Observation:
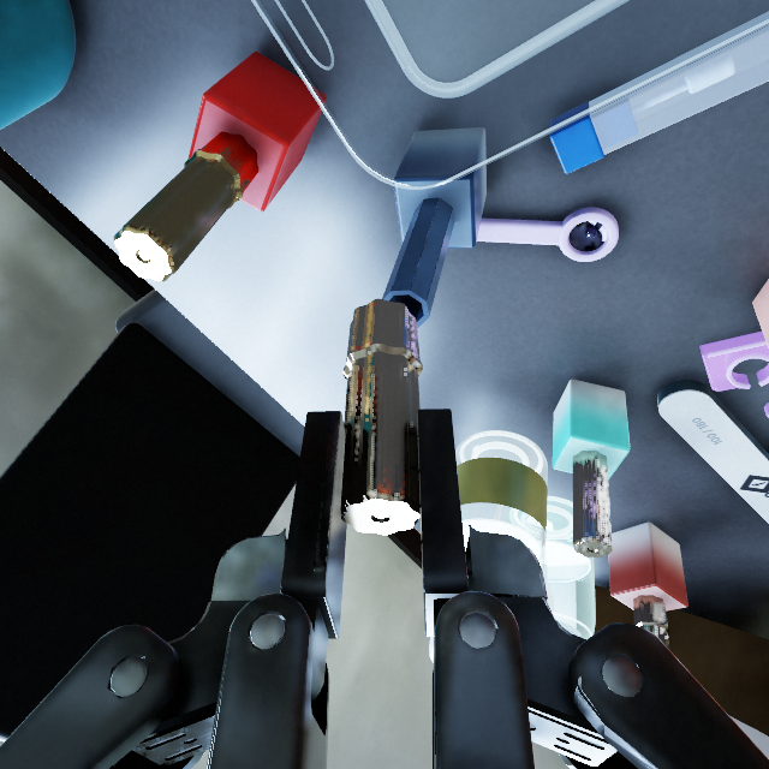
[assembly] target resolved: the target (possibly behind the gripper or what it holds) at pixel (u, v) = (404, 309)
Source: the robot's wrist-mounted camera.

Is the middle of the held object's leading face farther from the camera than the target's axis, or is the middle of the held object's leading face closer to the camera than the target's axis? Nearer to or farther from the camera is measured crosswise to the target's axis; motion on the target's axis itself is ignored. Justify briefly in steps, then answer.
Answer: Leading end at (383, 324), target at (404, 309)
Gap along the axis ≈ 9.7 mm
Pushed straight on, it lands at (391, 300)
Its miss has a component of 4.5 px closer to the camera
Scale that way ≈ 2.94 px/mm
Offset = 4.5 / 2.94 = 1.5 mm
Answer: closer
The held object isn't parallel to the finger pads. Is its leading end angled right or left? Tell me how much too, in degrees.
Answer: 0 deg
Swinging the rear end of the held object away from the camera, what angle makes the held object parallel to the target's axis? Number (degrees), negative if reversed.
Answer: 0
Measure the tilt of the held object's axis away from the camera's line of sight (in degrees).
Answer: 43
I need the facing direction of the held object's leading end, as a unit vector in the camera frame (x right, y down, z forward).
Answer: [0.01, -0.76, 0.65]
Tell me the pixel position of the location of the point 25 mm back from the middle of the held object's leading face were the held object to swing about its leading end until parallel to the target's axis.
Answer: (357, 395)
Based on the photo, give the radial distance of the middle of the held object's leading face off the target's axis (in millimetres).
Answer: 4.4
